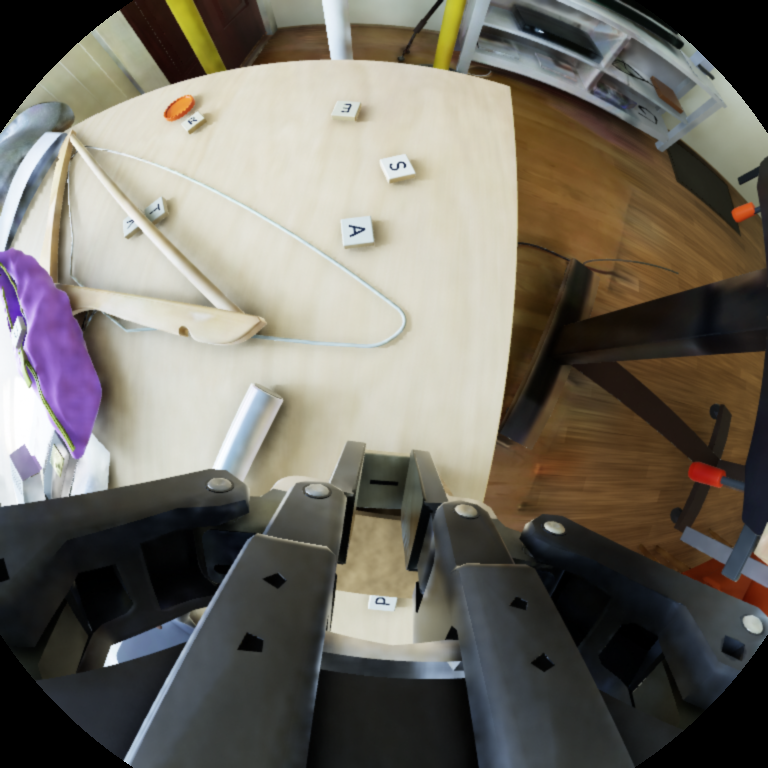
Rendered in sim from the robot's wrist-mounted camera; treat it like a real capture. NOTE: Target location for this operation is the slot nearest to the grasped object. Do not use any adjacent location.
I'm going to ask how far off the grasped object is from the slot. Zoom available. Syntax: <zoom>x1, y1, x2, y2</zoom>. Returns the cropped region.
<zoom>330, 440, 450, 560</zoom>
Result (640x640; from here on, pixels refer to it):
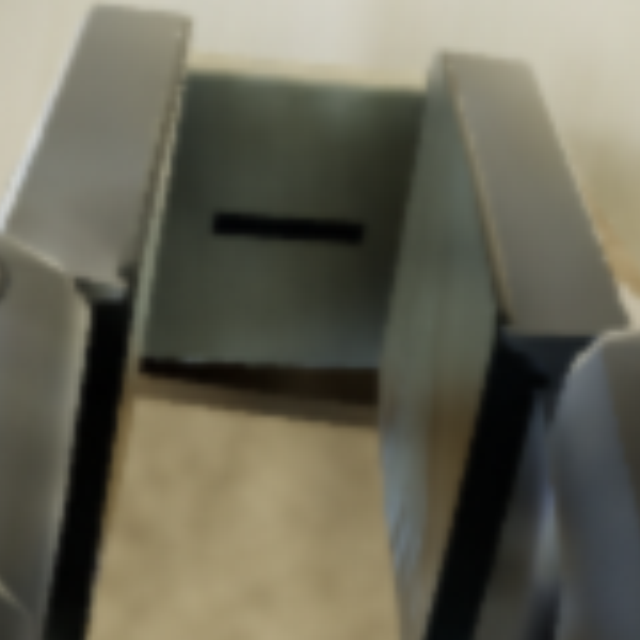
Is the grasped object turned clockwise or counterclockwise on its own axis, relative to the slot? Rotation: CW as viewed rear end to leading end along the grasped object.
counterclockwise
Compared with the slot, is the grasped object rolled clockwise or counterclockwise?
counterclockwise
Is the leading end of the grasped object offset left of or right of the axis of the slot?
left
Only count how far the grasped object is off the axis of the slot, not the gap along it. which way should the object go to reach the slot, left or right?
right
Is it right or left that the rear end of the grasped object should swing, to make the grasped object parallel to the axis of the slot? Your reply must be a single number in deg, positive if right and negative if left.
0
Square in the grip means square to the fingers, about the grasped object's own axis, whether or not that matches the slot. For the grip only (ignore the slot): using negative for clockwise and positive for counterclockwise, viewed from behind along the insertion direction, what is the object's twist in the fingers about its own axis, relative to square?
14°
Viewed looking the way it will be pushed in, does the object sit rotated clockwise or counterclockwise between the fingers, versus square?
counterclockwise
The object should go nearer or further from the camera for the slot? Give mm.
Further, 2.8 mm.
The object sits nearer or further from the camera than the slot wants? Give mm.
Nearer, 2.8 mm.
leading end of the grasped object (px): (254, 349)
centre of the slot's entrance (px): (287, 372)
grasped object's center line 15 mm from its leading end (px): (291, 130)
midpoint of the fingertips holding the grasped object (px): (290, 184)
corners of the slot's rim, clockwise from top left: (135, 327), (434, 367), (447, 414), (129, 373)
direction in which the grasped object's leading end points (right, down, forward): [-0.16, 0.99, 0.00]
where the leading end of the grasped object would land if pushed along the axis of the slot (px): (248, 382)
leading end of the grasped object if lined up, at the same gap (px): (293, 339)
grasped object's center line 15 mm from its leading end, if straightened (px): (291, 131)
